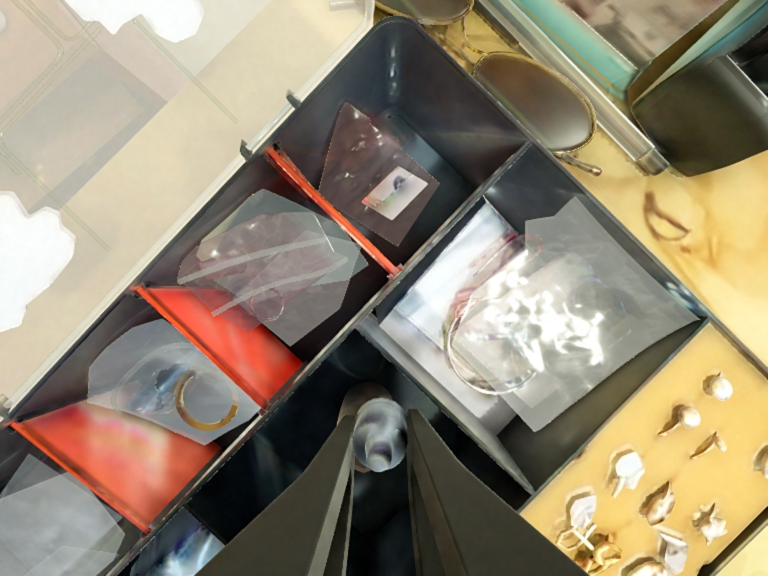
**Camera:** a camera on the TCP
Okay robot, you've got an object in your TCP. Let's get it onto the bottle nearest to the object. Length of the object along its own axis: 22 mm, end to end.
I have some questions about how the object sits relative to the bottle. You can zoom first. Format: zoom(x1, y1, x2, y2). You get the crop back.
zoom(310, 320, 490, 500)
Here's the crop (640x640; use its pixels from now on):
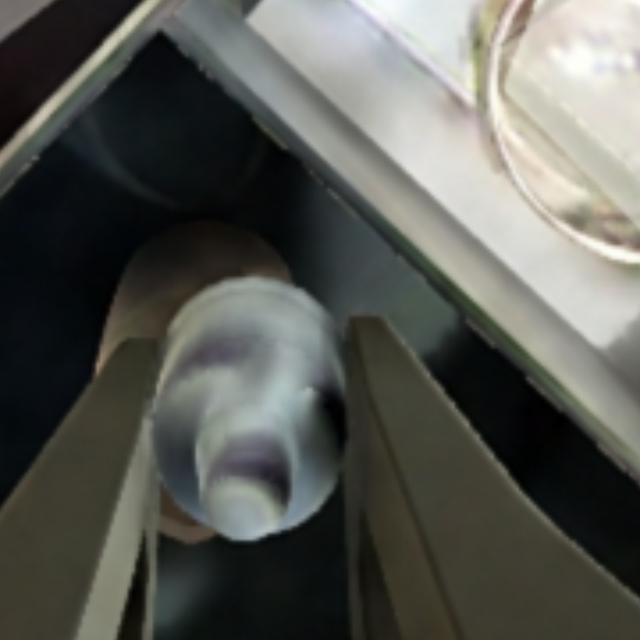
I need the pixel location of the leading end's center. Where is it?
[255, 370]
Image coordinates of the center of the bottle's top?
[190, 472]
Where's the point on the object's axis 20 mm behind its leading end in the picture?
[247, 490]
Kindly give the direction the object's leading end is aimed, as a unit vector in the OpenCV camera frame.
[0.02, -0.04, 1.00]
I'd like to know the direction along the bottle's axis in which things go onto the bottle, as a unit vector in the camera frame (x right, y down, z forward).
[0.00, -0.04, 1.00]
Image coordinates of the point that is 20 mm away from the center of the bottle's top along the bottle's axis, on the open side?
[174, 613]
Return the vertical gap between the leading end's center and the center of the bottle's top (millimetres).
0.9 mm
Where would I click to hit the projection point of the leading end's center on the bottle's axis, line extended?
[190, 477]
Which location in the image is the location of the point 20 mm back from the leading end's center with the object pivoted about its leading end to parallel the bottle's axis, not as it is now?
[253, 490]
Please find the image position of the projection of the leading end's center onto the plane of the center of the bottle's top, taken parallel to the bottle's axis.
[255, 365]
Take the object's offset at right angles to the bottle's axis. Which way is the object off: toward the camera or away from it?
Toward the camera, 9.9 mm.
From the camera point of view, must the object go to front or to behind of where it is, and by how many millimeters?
To behind, 9.9 mm
